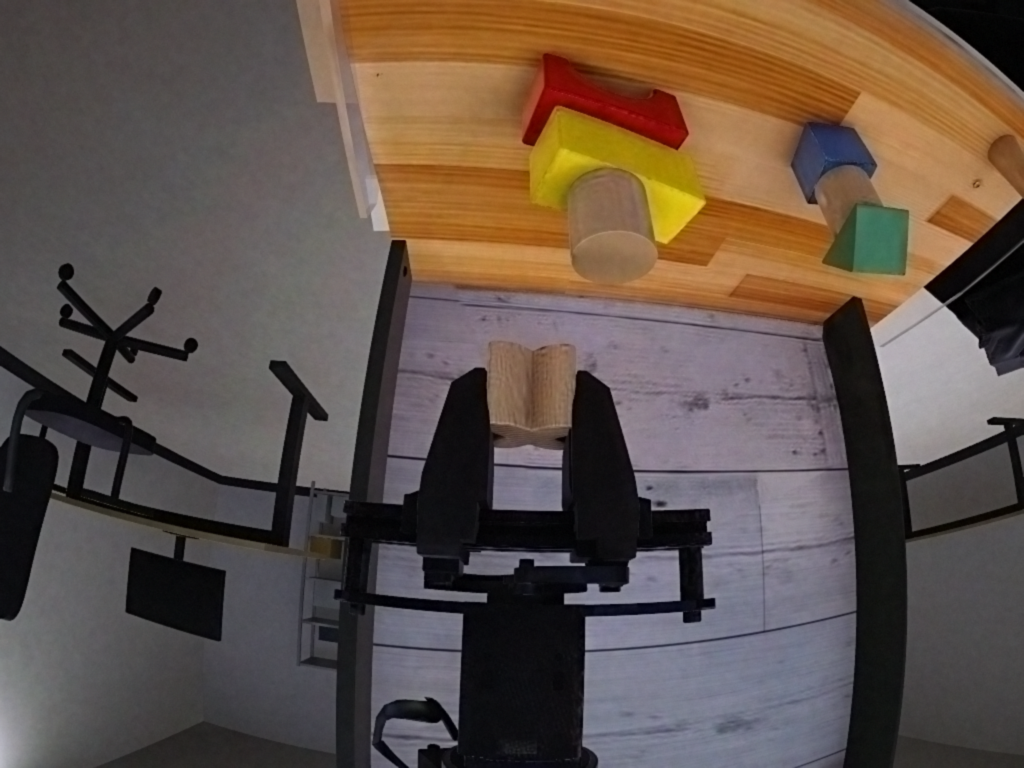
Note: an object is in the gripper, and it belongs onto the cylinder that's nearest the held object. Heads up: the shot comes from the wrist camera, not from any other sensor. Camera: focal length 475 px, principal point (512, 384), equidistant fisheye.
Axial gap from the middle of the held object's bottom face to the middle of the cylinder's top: 32 mm
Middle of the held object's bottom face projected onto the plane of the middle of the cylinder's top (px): (532, 275)
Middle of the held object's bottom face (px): (531, 360)
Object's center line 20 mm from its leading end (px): (529, 423)
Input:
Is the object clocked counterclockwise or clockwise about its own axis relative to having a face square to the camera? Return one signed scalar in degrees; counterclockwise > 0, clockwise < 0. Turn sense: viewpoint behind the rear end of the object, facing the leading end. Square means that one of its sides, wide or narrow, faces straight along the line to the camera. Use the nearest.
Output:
-1
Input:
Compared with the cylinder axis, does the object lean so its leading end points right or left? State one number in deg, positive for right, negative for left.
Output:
0
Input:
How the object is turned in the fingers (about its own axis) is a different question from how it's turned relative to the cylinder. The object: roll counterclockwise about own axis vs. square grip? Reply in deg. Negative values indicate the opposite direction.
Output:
0
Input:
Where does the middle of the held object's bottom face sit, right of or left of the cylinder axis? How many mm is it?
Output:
Left, 27 mm
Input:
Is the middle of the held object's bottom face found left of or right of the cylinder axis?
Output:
Left
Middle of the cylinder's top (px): (614, 260)
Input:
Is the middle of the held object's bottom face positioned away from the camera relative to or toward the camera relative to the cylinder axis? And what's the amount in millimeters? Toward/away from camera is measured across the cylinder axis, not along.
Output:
Away, 7 mm
